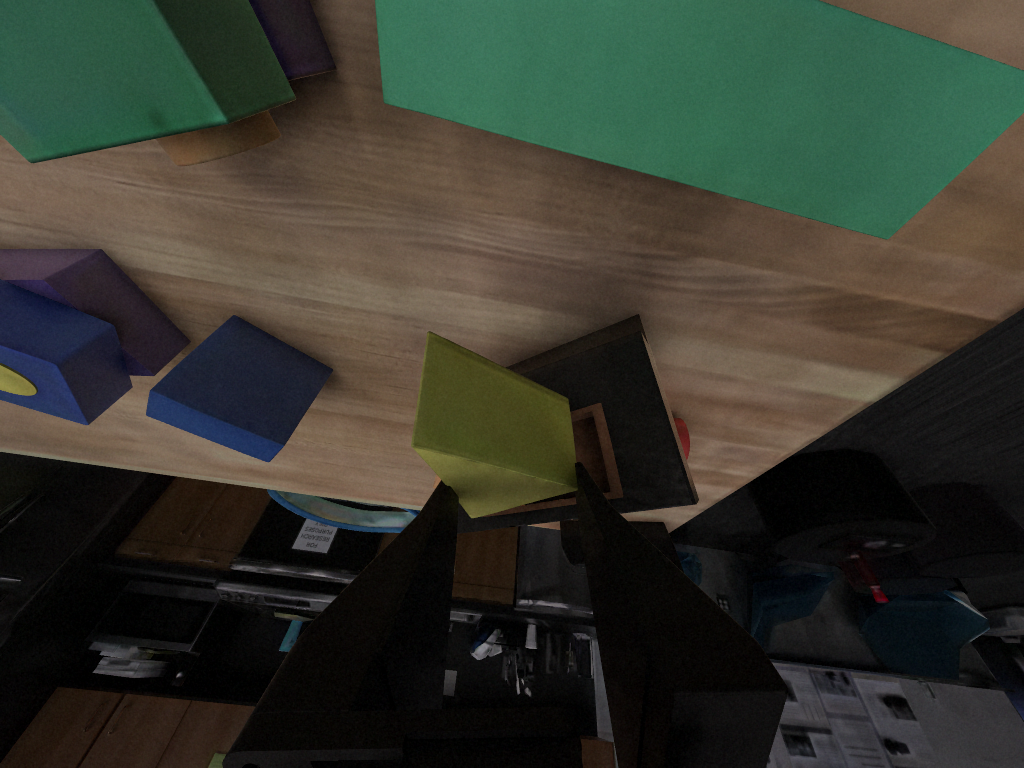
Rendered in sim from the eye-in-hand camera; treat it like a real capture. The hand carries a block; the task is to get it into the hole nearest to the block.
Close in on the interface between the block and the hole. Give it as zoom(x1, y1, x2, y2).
zoom(360, 260, 830, 730)
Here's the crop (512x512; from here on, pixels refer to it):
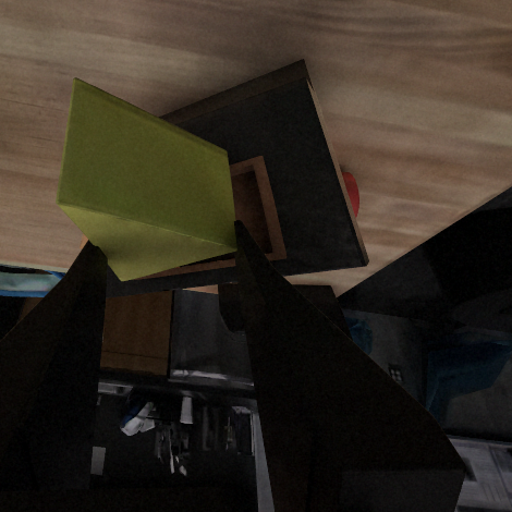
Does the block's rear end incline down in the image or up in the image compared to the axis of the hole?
Up
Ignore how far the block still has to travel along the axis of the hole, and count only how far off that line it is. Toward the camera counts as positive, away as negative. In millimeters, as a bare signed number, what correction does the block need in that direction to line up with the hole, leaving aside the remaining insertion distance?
-3.3
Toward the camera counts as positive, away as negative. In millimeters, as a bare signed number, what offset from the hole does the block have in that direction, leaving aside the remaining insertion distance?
3.3
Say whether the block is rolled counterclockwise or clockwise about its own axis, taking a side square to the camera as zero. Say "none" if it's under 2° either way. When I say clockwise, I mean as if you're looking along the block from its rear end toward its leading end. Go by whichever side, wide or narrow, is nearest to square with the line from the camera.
Counterclockwise
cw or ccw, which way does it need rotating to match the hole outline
cw
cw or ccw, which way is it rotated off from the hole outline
ccw
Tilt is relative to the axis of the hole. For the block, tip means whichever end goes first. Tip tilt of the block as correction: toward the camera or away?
As correction, the tip should be tilted 18.8° away from the camera.
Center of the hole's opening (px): [193, 221]
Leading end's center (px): [172, 221]
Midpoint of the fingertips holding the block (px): [171, 236]
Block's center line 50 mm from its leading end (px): [71, 196]
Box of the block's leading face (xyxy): [123, 151, 243, 282]
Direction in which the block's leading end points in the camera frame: [0.75, 0.33, 0.57]
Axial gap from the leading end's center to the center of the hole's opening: 27.7 mm
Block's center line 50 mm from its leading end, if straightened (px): [96, 220]
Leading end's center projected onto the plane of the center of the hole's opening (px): [199, 222]
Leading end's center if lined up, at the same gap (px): [165, 221]
